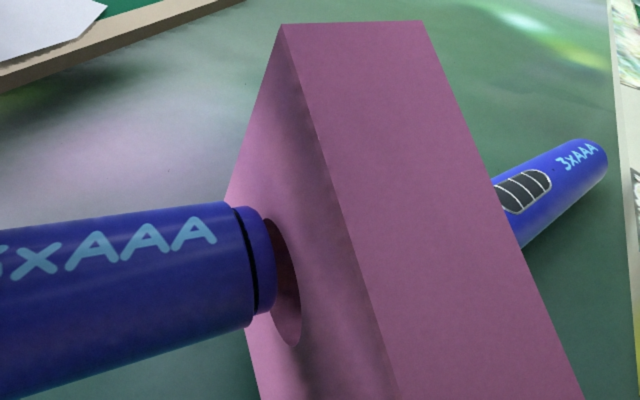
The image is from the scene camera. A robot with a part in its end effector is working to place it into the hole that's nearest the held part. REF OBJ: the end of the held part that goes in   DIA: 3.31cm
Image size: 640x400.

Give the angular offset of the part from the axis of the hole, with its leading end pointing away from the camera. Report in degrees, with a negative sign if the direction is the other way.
1
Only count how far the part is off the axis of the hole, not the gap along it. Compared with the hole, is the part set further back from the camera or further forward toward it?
Further forward
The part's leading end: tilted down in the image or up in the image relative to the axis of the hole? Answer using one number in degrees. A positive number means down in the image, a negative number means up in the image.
0
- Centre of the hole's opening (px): (277, 281)
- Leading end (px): (263, 256)
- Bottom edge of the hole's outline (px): (291, 346)
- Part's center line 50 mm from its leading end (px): (45, 305)
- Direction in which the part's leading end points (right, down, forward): [0.91, -0.16, 0.39]
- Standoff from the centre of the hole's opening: 2.7 mm
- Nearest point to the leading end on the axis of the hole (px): (267, 284)
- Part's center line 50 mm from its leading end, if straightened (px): (45, 303)
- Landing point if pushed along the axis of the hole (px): (273, 254)
